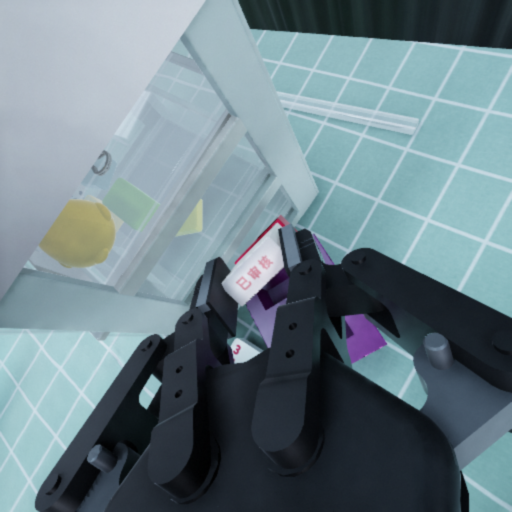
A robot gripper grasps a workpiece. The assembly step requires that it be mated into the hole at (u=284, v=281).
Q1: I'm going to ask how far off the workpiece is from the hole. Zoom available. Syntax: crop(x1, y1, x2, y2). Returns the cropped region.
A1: crop(110, 120, 380, 390)
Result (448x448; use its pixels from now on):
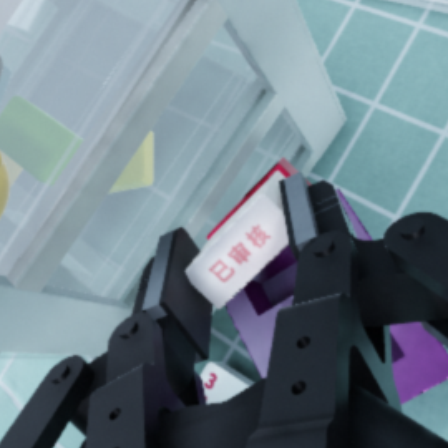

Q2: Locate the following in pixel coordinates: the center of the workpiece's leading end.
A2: (265, 206)

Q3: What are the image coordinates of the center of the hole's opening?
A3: (289, 267)

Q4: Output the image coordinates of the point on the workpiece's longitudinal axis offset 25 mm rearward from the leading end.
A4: (257, 221)

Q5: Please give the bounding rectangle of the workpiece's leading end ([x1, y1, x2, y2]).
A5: [216, 156, 316, 254]

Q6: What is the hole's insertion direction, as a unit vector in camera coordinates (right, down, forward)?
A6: [0.35, 0.24, 0.90]

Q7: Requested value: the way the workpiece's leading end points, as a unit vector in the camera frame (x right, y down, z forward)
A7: [0.15, -0.23, 0.96]

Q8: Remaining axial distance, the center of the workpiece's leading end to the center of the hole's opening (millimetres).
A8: 8 mm

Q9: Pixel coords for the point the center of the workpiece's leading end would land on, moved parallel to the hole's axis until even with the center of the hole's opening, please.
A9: (272, 212)

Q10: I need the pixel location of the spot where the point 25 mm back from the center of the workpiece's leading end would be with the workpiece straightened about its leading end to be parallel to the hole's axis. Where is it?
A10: (242, 187)

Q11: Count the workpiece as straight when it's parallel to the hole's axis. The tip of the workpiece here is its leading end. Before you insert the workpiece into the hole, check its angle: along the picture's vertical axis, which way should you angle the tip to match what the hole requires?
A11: Down

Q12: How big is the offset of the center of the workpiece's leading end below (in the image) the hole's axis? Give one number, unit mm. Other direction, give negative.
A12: -23

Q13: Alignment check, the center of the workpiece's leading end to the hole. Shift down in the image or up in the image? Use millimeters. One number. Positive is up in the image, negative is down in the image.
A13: -23

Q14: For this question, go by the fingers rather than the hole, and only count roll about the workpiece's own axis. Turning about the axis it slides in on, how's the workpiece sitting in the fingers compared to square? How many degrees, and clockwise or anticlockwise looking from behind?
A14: 20 degrees anticlockwise

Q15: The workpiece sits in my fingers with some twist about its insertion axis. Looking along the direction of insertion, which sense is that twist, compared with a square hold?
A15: Counterclockwise

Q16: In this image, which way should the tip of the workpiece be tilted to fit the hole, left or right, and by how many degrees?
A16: Right, 10 degrees

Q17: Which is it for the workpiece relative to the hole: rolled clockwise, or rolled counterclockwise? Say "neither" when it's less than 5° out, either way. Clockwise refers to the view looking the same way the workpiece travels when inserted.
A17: Counterclockwise

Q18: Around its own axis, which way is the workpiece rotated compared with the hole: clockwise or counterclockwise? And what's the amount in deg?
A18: 11° counterclockwise
